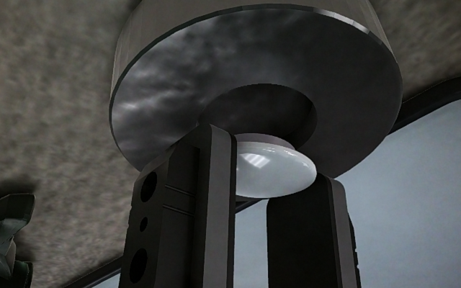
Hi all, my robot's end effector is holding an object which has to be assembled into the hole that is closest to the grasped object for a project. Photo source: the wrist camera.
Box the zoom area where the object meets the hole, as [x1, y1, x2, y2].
[110, 0, 360, 250]
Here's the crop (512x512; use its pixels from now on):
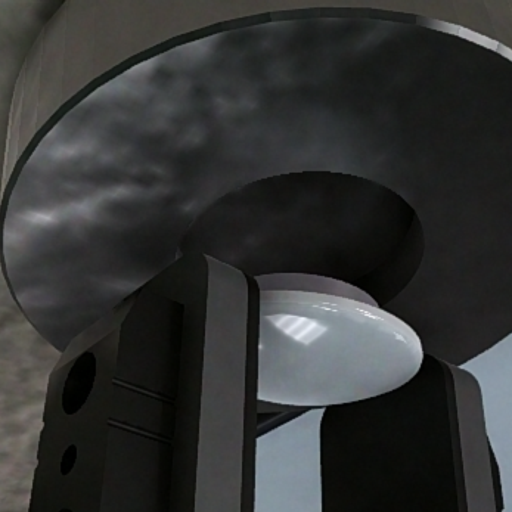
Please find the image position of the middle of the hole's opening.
(300, 261)
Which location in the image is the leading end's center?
(300, 309)
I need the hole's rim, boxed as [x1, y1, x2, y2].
[175, 171, 424, 334]
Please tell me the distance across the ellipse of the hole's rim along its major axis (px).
251
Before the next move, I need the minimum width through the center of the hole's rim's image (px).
159
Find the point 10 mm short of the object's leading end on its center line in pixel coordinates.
(293, 386)
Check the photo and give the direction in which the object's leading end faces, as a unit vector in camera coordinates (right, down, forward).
[0.10, -0.90, 0.43]
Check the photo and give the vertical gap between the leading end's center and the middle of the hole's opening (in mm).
5
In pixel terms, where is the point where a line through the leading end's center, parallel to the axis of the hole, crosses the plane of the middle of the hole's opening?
(295, 279)
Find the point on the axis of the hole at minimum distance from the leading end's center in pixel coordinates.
(304, 291)
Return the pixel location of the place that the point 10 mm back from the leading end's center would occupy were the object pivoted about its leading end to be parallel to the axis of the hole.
(309, 378)
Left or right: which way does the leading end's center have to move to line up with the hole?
right
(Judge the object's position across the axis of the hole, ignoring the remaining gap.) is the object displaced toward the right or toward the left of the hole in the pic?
toward the left
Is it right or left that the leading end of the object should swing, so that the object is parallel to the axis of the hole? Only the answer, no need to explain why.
left
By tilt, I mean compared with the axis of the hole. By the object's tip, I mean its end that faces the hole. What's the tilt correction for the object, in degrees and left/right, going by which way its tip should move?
11° left
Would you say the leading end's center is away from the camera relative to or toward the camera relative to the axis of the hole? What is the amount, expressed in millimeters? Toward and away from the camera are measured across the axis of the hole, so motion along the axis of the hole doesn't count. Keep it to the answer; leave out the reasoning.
3 mm away
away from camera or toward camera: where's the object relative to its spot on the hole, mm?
away from camera, 3 mm
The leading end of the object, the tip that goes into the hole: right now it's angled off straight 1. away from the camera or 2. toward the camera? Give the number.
2
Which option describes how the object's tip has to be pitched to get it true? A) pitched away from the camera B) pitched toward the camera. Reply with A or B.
A
